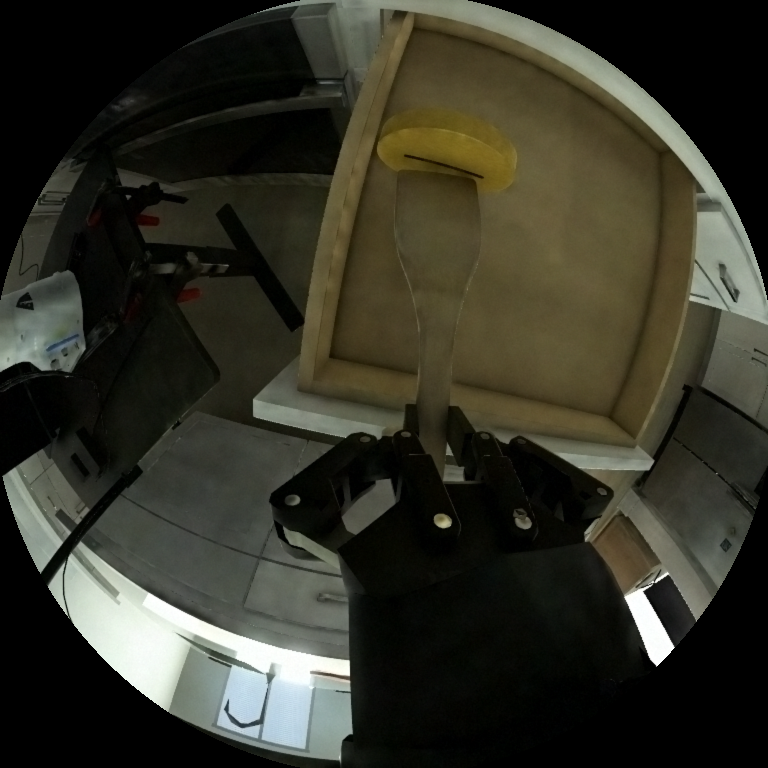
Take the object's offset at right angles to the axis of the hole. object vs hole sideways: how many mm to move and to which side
4 mm, right

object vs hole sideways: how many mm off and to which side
4 mm, left

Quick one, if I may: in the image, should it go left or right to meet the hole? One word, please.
right

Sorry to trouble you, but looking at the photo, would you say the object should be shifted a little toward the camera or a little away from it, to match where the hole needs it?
toward

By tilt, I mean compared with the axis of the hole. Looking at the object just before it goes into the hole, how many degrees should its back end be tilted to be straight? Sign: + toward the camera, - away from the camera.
-17°

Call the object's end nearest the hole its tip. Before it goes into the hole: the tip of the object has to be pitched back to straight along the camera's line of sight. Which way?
Toward the lens

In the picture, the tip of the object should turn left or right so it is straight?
right
